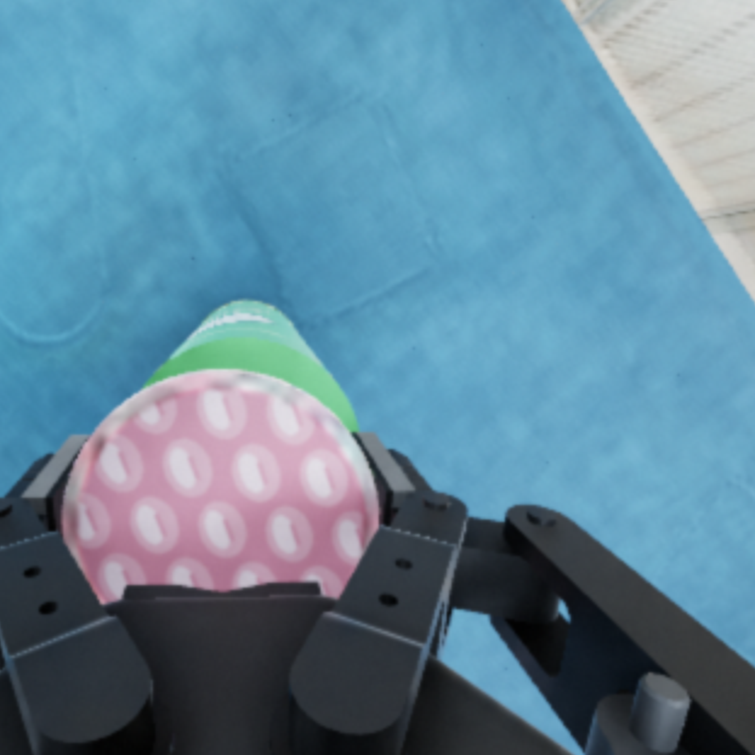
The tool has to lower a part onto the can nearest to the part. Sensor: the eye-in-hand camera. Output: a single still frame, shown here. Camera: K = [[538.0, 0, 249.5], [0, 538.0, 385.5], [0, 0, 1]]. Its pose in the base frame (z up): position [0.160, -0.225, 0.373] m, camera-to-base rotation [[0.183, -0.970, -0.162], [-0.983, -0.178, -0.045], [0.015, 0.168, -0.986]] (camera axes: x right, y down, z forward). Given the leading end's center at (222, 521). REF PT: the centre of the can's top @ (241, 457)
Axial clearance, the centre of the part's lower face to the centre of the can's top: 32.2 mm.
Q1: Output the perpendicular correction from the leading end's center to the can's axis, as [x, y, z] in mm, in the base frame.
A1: [5.8, -3.3, 0.0]

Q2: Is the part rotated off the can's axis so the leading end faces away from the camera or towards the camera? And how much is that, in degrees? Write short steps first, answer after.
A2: If it were straight, the part would be seen about 24° from end-on
It's seen about 23° from end-on
Its back end leans 24 - 23 = 1° towards the camera, so its leading end points away from the camera
So: Away, 1°

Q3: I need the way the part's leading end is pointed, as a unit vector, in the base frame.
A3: [-0.01, 0.03, -1.00]

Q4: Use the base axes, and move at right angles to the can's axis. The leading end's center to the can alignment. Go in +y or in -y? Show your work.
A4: Move right ≈ 4.0 mm, along [0.13, -0.99, 0.00]
Move away from the camera ≈ -5.3 mm, along [-0.99, -0.13, 0.00]
y: 4.0 × -0.99 + -5.3 × -0.13 = -3.3 mm
So: -y

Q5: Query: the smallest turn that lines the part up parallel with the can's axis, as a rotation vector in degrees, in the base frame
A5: [-2, -1, 0]

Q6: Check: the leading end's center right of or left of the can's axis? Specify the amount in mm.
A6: Left, 4.0 mm

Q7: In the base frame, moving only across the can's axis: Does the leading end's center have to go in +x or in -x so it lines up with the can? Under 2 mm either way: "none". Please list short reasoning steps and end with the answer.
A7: Move right ≈ 4.0 mm, along [0.13, -0.99, 0.00]
Move away from the camera ≈ -5.3 mm, along [-0.99, -0.13, 0.00]
x: 4.0 × 0.13 + -5.3 × -0.99 = 5.8 mm
So: +x

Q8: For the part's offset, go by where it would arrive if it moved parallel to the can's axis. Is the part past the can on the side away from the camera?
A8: Yes

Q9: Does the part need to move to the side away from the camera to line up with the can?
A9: No

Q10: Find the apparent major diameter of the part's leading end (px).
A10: 309 px

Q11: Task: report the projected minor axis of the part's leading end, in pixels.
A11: 290 px

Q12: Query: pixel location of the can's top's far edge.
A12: (236, 570)

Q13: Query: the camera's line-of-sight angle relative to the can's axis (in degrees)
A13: 17°

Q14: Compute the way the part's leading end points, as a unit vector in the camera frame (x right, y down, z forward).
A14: [-0.04, -0.16, 0.99]

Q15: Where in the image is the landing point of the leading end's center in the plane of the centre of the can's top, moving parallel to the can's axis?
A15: (226, 475)

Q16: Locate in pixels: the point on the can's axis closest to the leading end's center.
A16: (241, 500)
